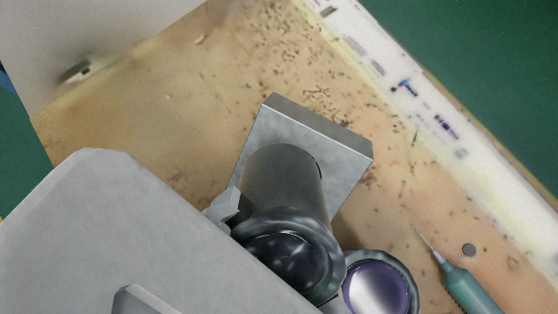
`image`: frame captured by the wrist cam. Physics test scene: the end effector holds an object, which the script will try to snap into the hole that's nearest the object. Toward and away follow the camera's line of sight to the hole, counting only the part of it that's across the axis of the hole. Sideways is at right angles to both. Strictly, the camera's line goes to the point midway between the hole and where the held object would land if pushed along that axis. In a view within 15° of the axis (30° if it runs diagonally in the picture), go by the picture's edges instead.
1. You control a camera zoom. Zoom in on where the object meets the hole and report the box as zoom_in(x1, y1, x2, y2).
zoom_in(170, 90, 390, 310)
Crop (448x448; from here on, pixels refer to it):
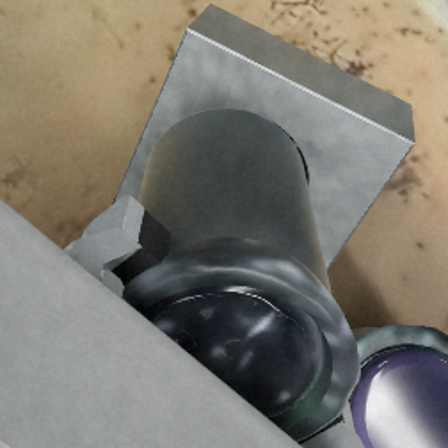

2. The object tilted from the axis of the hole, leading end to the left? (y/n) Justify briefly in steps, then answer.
Leading end at (224, 176)
50 mm back along its center line: (224, 257)
If it were straight, that would be at (189, 253)
The difference has a component of 33.1 px to the right
At about 3.23 px/mm, that's 33.1 / 3.23 = 10.2 mm
Its rear end leans asin(10.2 / 50) = 12° that way, so its leading end points to the left
Answer: yes

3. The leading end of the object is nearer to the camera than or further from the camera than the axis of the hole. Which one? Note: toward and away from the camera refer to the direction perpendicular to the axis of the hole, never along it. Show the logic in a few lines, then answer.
Leading end at (224, 176), hole at (235, 177)
Gap along the axis ≈ 17.0 mm
Pushed straight in, it lands at (233, 155)
Its miss has a component of 19.0 px nearer to the camera
Scale that way ≈ 2.12 px/mm
Offset = 19.0 / 2.12 = 9.0 mm
Answer: nearer

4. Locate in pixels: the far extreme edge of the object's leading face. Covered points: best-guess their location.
(200, 235)

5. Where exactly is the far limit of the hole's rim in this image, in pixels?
(210, 231)

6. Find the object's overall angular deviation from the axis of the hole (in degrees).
12
